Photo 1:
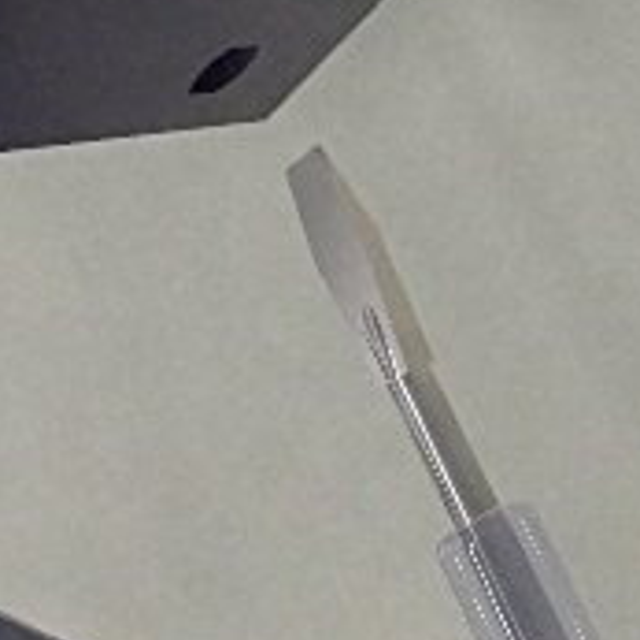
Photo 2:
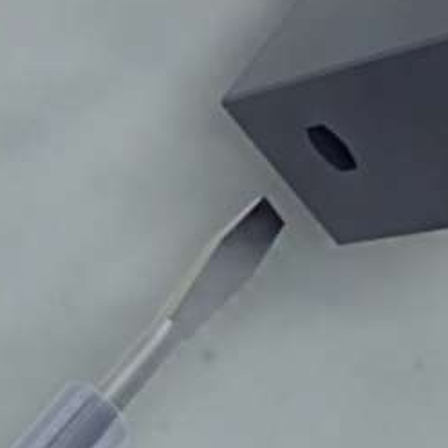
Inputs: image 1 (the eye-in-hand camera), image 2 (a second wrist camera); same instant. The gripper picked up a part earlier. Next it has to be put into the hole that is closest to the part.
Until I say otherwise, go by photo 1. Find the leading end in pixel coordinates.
(302, 158)
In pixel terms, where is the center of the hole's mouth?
(223, 70)
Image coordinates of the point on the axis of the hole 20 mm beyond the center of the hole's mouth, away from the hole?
(371, 374)
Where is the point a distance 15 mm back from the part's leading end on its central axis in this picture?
(416, 391)
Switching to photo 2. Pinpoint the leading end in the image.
(272, 209)
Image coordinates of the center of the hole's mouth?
(331, 148)
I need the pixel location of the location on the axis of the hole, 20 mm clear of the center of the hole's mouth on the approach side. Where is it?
(204, 327)
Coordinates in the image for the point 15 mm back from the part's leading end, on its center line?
(162, 337)
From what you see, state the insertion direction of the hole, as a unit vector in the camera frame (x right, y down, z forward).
[0.53, -0.76, 0.37]
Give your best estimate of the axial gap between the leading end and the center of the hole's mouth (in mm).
6.5
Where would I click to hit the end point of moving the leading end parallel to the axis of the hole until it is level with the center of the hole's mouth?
(312, 154)
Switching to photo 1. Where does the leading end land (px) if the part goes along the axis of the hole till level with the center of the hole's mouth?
(257, 66)
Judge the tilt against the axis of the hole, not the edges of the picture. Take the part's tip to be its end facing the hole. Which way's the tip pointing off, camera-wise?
Toward the camera.
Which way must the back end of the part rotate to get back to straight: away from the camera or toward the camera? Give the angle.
Toward the camera, 5°
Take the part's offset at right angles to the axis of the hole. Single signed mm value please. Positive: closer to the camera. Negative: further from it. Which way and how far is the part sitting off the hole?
-1.7
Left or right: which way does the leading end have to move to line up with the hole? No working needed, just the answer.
left
